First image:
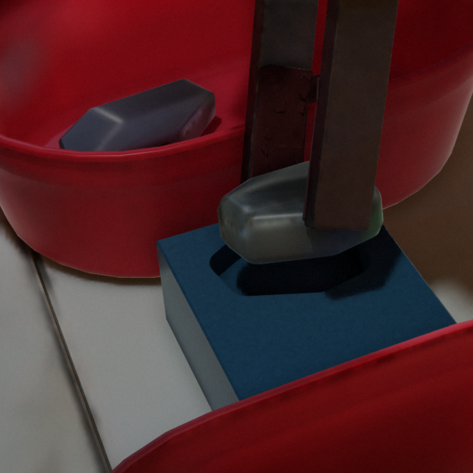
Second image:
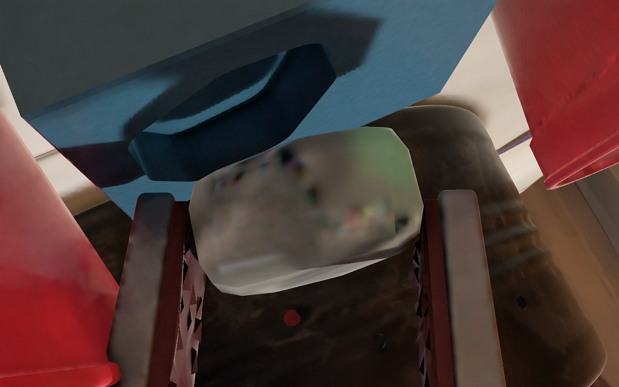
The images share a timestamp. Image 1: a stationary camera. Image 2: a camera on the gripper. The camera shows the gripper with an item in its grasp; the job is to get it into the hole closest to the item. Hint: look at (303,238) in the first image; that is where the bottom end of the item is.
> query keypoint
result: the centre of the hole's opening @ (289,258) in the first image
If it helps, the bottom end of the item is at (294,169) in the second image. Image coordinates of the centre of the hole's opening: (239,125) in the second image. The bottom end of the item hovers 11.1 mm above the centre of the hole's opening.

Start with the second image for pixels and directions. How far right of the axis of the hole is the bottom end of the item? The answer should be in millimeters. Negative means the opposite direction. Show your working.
Leading end at (294,169), hole at (239,125)
Gap along the axis ≈ 11.1 mm
Pushed straight in, it lands at (266,108)
Its miss has a component of 31.7 px right
Scale that way ≈ 6.15 px/mm
Offset = 31.7 / 6.15 = 5.2 mm
So: 5.2
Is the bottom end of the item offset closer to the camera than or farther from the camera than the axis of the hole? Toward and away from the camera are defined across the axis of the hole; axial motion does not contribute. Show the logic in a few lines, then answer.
The second image: leading end at (294,169), hole at (239,125)
The first image: leading end at (303,238), hole at (289,258)
Let g be the gap along the axis, d the offset away from the second image's camera, and s the offset to the right in the second image
s ≈ 5.2 mm
In the second image it looks 9.9 mm out along the axis: 0.95 g + 0.3 d - 0.01 s = 9.9
In the first image it looks 4.2 mm across the axis (right is positive): -0.89 d + 0.46 s = 4.2
Solving: g = 11.1 mm, d = -2.0 mm
So: Closer
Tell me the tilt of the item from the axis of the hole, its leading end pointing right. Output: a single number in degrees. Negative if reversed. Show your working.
Leading end at (294,169)
10 mm back along its center line: (309,230)
If it were straight, that would be at (321,226)
The difference has a component of 12.8 px left
At about 6.41 px/mm, that's 12.8 / 6.41 = 2.0 mm
Its rear end leans asin(2.0 / 10) = 12° that way, so its leading end points right
So: 12
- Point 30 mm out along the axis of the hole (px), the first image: (286,180)
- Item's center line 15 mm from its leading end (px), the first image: (297,194)
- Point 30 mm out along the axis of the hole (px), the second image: (315,292)
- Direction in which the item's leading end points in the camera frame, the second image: [-0.23, -0.96, 0.19]
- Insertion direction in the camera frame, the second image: [-0.42, -0.89, 0.18]
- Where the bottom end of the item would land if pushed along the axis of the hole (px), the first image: (303,266)
